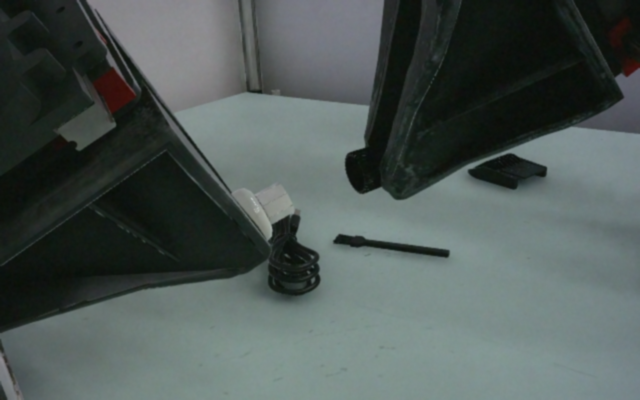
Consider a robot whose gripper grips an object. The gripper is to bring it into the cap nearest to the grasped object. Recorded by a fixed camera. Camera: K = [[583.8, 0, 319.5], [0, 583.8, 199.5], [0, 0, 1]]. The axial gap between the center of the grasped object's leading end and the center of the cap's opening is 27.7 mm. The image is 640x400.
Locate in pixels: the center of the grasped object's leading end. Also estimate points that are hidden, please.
(285, 196)

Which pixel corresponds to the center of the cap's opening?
(354, 173)

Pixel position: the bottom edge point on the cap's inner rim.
(360, 191)

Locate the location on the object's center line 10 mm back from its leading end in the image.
(260, 210)

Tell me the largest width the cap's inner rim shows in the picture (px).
37 px

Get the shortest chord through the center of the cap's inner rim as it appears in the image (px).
15 px

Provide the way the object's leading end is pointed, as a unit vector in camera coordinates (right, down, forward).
[0.85, -0.48, 0.21]

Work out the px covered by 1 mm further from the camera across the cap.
1.1

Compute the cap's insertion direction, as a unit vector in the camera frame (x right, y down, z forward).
[0.88, -0.31, 0.35]

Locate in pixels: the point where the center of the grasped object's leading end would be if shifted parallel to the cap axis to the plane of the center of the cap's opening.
(355, 172)

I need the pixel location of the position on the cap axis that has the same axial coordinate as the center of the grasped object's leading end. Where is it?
(285, 197)

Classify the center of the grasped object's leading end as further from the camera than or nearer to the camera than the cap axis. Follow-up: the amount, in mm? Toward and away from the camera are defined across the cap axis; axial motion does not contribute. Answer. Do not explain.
Nearer, 0.4 mm

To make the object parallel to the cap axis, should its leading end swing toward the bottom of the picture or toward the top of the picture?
Down

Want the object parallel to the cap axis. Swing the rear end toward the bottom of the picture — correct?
No

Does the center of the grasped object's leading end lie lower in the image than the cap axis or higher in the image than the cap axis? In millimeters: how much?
Higher, 0.3 mm

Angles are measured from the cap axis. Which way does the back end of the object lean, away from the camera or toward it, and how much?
Away from the camera, 8 degrees.

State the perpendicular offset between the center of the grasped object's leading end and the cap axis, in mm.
0.5 mm
